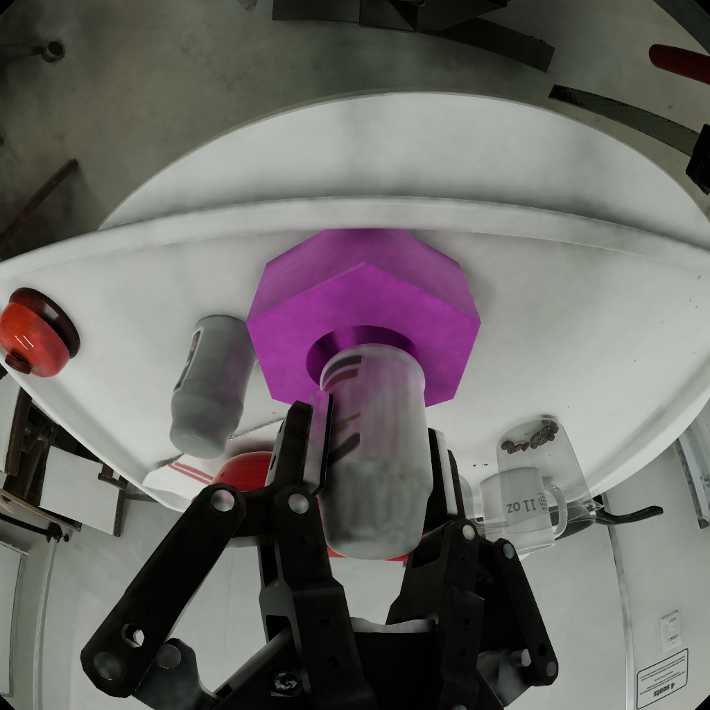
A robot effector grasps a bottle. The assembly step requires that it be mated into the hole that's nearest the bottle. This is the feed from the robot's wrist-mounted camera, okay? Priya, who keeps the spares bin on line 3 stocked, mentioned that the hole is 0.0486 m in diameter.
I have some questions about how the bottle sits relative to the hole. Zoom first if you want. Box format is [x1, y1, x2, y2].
[180, 210, 610, 640]
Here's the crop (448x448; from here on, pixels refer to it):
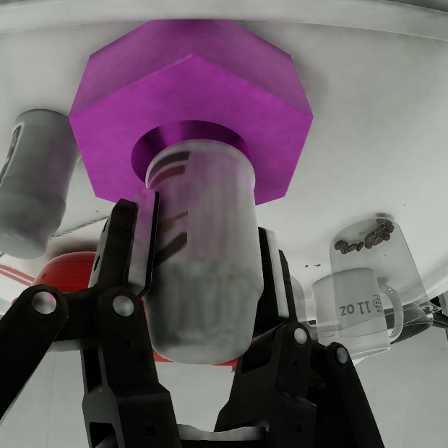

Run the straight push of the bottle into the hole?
No. Tilt the bottle's rear end 9° away from the camera, pivoting on its leading end. Move the bottle 3.7 mm left and 4.4 mm towards the camera. Then guide it straight in.
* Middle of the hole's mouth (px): (190, 163)
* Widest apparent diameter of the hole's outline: 120 px
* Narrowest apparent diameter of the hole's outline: 77 px
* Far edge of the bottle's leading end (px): (200, 214)
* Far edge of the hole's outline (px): (192, 196)
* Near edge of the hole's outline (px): (189, 120)
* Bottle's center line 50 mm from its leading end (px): (201, 292)
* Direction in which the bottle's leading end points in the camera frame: [0.03, -0.64, 0.77]
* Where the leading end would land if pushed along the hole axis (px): (200, 170)
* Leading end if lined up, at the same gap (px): (191, 173)
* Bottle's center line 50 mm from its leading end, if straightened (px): (202, 300)
